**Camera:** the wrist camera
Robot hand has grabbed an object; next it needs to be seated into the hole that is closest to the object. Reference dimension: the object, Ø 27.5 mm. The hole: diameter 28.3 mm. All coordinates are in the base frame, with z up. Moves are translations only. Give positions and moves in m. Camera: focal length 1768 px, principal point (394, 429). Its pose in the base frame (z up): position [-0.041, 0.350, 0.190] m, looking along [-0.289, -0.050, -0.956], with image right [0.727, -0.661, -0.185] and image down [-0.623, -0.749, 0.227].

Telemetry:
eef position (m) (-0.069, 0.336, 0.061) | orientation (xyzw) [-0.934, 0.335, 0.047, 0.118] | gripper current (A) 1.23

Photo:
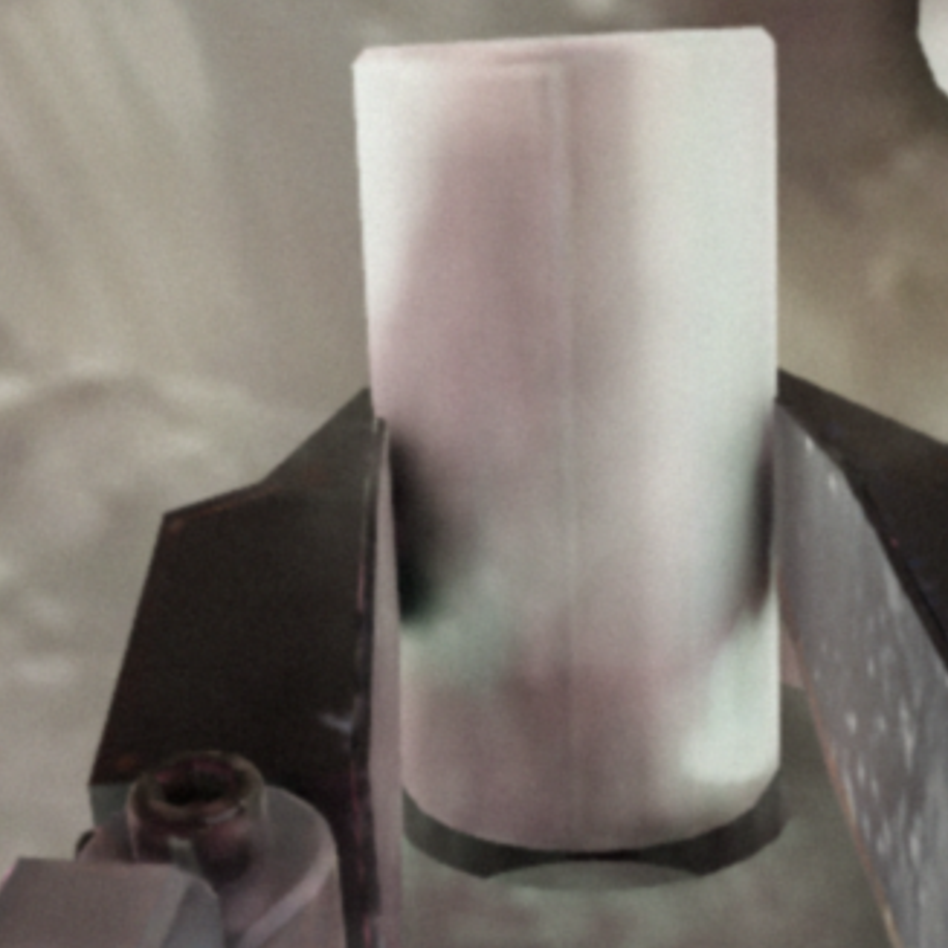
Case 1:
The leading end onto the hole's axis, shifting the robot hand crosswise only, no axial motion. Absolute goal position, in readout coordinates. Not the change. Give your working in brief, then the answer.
Now at (-0.069, 0.336, 0.061)
Move by (0.000, 0.000, 0.001)
x: -0.069 + 0.000 = -0.069
y: 0.336 + 0.000 = 0.336
z: 0.061 + 0.001 = 0.062
Final answer: (-0.069, 0.336, 0.062)
